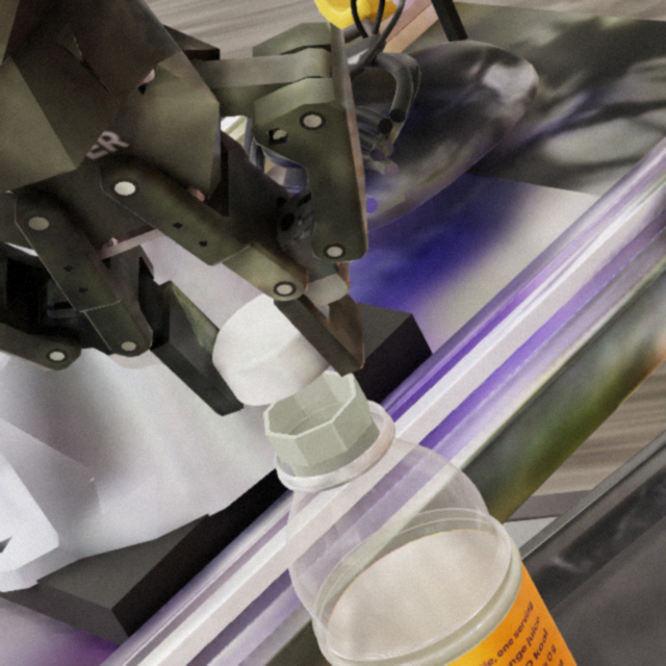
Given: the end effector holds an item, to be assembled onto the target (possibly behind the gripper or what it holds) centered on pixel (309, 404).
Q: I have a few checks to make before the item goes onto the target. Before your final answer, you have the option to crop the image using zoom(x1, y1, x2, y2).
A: zoom(200, 290, 390, 480)
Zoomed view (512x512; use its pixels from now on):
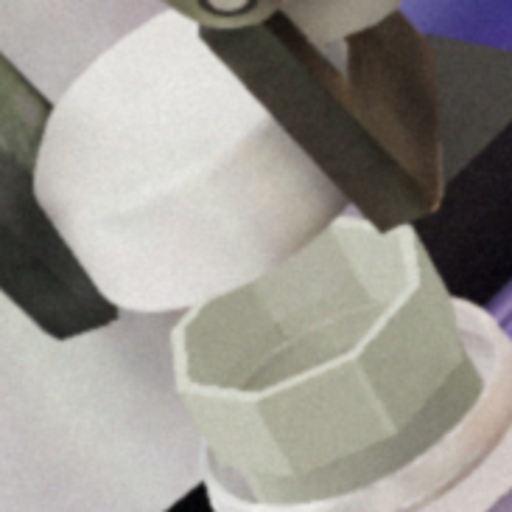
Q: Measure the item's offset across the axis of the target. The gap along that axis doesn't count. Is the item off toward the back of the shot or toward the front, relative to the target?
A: Toward the back
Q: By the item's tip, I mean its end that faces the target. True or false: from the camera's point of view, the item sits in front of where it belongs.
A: False
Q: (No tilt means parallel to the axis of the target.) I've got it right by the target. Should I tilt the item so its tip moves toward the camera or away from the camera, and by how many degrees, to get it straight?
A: Tip away from the camera, 2°
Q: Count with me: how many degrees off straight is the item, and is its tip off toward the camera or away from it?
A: 2 degrees, toward the camera.
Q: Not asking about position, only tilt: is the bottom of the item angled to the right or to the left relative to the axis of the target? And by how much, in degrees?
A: right, 5°
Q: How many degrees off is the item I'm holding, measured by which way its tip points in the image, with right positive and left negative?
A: 5°
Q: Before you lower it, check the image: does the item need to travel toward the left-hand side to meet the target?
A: Yes
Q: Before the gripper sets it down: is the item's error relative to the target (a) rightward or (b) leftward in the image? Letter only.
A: a
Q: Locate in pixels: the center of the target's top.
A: (294, 307)
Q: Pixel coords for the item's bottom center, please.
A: (241, 192)
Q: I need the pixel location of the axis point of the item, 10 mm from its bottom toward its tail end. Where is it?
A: (191, 119)
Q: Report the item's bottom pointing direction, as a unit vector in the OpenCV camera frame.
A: [0.49, 0.74, 0.46]
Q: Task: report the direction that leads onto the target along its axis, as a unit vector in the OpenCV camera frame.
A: [0.41, 0.77, 0.49]
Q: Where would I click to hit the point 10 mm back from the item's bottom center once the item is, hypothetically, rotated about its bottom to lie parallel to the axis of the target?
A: (199, 115)
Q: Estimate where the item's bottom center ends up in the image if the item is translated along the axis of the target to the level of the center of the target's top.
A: (299, 297)
